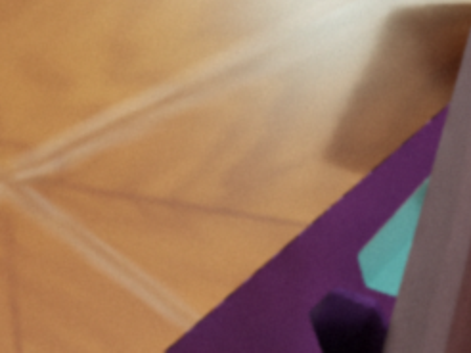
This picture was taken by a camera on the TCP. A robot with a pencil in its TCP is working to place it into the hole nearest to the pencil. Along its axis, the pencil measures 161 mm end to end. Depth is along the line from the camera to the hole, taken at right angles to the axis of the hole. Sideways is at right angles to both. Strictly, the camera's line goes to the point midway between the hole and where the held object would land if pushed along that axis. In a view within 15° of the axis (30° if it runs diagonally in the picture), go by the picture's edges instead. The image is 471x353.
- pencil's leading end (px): (386, 265)
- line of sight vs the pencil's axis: 25.6 degrees
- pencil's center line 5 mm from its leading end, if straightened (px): (397, 245)
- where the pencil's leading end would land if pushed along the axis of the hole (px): (344, 340)

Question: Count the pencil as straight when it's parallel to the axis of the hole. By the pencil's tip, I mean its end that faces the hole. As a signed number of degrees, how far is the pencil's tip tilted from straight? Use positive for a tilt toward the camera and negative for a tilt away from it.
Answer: -12.7°

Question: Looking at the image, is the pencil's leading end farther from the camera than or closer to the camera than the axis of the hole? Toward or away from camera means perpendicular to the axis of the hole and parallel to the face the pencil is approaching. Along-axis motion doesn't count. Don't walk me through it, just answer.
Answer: closer

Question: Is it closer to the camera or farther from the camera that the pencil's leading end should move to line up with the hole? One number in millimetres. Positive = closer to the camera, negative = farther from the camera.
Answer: -2.8
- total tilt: 14.3 degrees
